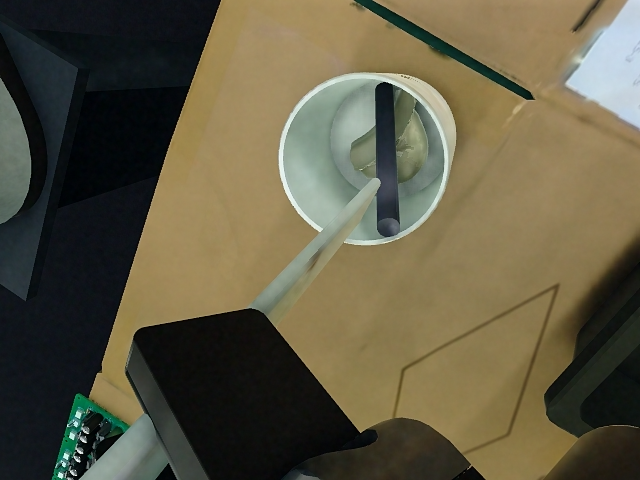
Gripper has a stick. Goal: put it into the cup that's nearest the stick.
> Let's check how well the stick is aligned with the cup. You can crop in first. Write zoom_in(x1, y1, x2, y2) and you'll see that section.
zoom_in(240, 0, 600, 360)
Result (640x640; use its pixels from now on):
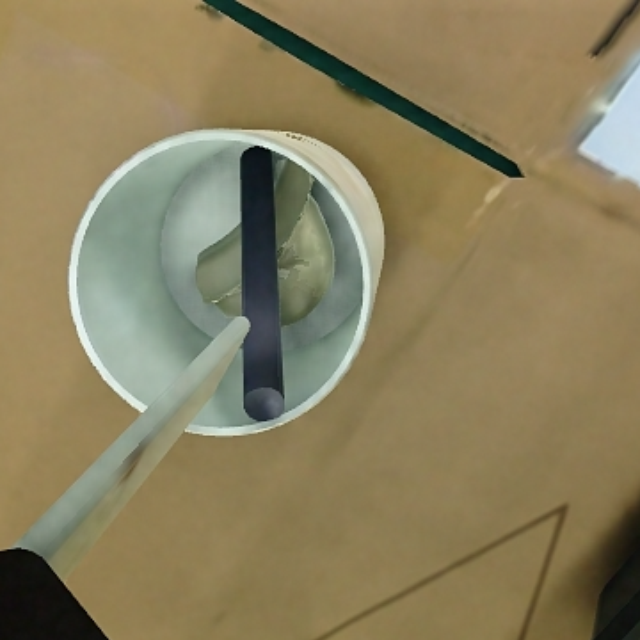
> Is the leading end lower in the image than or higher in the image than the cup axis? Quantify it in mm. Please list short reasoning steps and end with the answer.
Leading end at (223, 357), cup at (211, 291)
Gap along the axis ≈ 44.2 mm
Pushed straight in, it lands at (258, 315)
Its miss has a component of 21.6 px down in the image
Scale that way ≈ 3.73 px/mm
Offset = 21.6 / 3.73 = 5.8 mm
So: 5.8 mm lower
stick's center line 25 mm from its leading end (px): (193, 391)
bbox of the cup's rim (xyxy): [74, 138, 365, 429]
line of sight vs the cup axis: 17°
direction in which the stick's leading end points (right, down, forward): [0.31, -0.33, 0.89]
